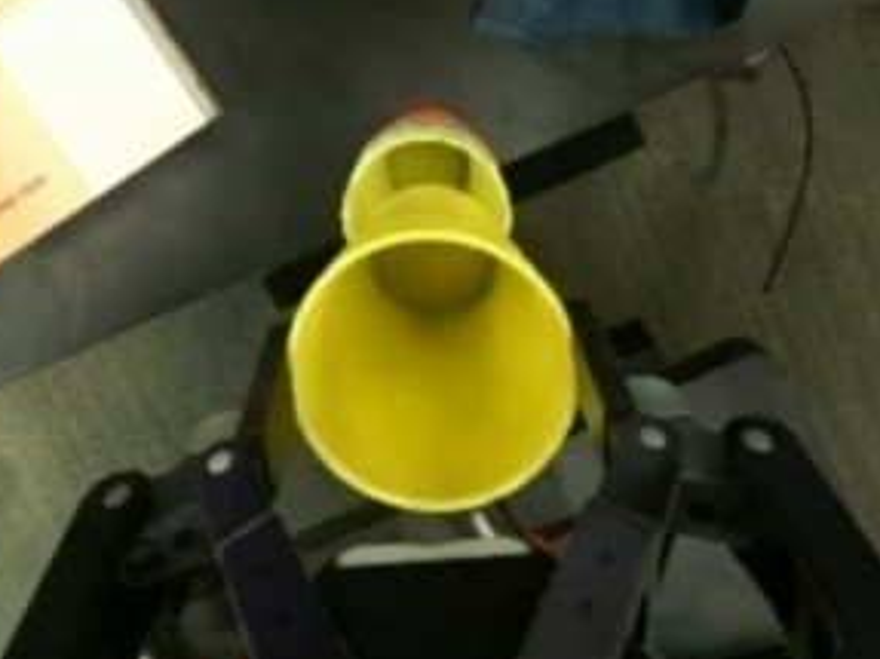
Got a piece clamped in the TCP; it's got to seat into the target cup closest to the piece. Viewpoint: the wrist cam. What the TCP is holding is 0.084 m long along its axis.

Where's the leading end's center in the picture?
x=431, y=250

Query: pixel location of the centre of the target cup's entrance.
x=426, y=217

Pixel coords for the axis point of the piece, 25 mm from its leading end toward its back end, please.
x=431, y=277

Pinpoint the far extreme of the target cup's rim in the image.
x=424, y=292

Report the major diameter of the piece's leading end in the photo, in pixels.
137

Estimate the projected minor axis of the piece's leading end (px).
131

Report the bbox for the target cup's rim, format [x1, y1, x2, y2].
[347, 140, 506, 292]

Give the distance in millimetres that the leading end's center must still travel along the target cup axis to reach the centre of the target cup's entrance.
Hard to tell at this size: probably 19 to 49 mm. A closer look would settle it.

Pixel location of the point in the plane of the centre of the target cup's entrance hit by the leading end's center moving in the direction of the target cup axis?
x=431, y=216

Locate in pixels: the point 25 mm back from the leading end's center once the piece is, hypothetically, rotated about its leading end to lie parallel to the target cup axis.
x=431, y=280

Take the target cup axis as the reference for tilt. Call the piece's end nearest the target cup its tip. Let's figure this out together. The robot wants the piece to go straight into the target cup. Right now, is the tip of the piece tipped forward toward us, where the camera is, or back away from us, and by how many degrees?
Back away from us, 2 degrees.

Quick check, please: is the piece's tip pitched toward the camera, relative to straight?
No
